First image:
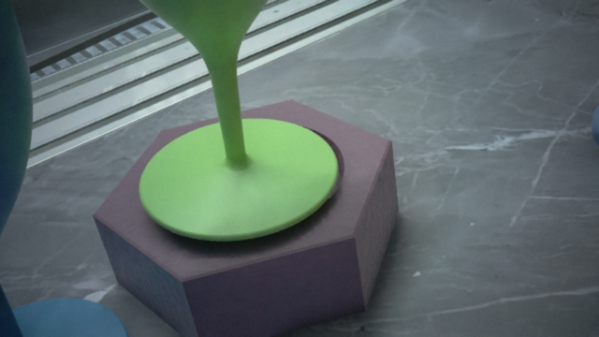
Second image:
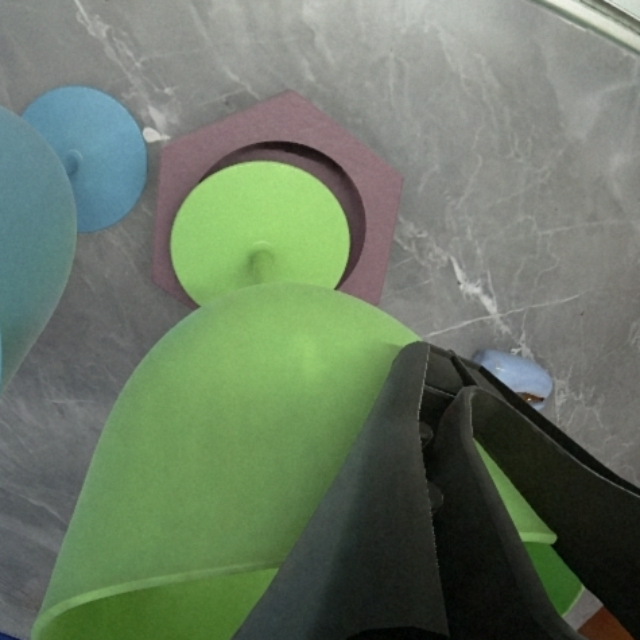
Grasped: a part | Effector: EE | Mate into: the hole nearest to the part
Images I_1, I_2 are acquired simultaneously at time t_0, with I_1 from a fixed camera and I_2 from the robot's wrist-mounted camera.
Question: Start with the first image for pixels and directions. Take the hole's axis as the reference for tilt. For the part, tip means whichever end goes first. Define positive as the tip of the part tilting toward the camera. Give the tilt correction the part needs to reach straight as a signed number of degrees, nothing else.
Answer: 2

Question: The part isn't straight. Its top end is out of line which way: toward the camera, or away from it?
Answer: toward

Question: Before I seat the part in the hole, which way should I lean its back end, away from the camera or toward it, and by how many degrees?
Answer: Away from the camera, by 2 degrees.

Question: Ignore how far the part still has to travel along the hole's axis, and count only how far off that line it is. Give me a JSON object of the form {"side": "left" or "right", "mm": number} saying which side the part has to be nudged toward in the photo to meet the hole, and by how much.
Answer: {"side": "right", "mm": 2.1}

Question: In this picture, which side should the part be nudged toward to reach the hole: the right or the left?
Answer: It should be nudged toward the right.

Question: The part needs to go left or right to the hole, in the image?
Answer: Right

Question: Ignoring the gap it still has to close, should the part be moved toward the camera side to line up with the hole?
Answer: No

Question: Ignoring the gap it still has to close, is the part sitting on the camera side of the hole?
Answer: Yes

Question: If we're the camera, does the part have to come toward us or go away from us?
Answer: away from us

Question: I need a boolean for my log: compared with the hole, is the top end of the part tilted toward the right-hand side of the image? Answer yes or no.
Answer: yes

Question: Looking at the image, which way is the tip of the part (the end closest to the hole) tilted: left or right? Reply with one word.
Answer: left

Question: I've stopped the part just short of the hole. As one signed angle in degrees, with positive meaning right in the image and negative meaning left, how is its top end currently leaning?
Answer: 3°
